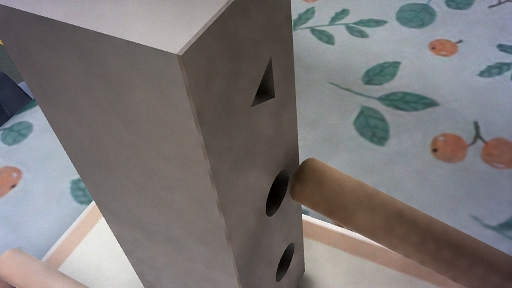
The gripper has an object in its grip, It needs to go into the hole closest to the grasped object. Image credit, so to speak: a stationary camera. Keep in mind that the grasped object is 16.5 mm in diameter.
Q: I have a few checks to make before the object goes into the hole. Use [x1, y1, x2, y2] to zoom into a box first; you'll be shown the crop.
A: [220, 38, 470, 288]
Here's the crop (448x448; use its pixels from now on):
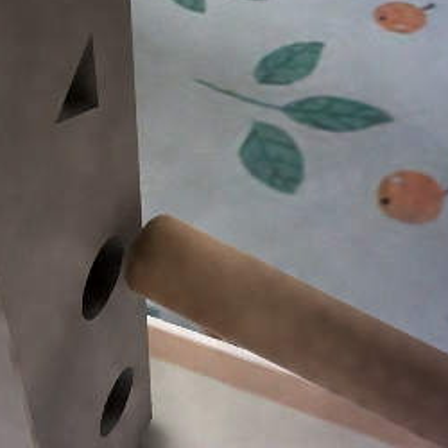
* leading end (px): [131, 243]
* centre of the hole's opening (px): [103, 277]
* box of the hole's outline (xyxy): [81, 234, 123, 320]
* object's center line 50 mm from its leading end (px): [368, 362]
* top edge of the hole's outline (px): [118, 234]
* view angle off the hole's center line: 72°
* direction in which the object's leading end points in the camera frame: [-0.89, -0.45, 0.09]
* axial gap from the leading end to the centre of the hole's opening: 2.7 mm
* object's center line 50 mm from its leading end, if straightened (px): [392, 337]
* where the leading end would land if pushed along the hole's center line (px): [119, 239]
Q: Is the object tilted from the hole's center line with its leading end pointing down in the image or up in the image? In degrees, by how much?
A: up, 7°
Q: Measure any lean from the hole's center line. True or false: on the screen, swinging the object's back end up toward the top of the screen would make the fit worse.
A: False
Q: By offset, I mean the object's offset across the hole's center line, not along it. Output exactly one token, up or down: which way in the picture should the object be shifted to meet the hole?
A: down
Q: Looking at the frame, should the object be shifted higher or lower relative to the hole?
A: Lower
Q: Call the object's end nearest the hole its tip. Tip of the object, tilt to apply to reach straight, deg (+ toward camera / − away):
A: -18°
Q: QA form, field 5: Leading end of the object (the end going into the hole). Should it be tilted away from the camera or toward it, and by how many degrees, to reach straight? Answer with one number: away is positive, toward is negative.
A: 18°
